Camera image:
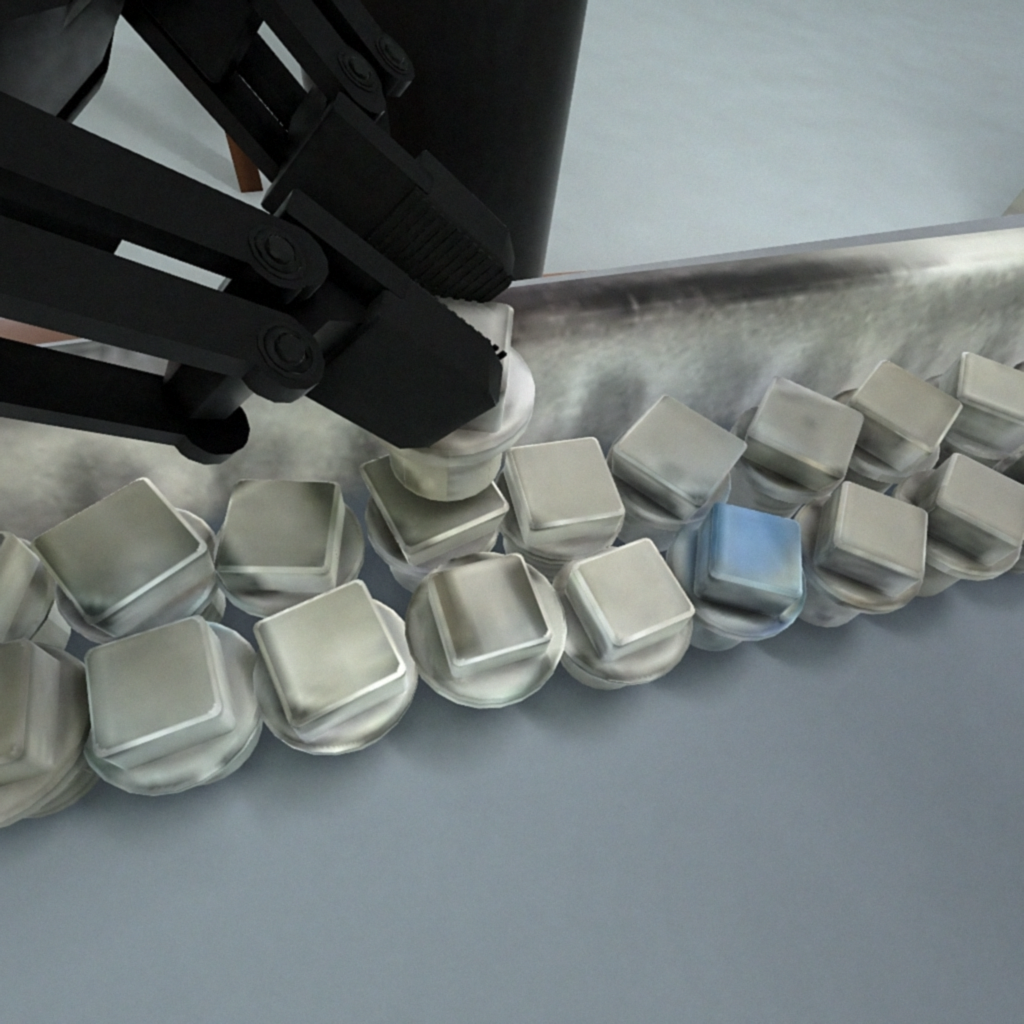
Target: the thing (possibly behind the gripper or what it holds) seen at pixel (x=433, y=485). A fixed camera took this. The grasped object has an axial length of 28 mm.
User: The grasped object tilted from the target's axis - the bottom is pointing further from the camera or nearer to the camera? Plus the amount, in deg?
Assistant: 0°
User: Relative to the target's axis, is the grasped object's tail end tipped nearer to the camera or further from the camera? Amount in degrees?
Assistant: 0°
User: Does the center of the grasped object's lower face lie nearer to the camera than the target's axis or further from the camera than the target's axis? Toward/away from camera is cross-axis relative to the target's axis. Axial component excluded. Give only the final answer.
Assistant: Further
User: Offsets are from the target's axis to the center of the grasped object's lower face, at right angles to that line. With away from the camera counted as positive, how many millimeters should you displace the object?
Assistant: -2 mm
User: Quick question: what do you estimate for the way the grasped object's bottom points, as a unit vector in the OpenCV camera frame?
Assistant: [-0.10, 0.53, 0.84]
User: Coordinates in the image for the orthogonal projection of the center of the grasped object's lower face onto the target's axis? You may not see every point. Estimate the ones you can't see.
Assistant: (433, 468)
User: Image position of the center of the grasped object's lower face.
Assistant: (445, 457)
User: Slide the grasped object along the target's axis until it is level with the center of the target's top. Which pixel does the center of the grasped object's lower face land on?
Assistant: (445, 474)
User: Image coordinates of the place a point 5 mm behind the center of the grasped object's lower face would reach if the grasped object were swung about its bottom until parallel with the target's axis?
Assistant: (446, 440)
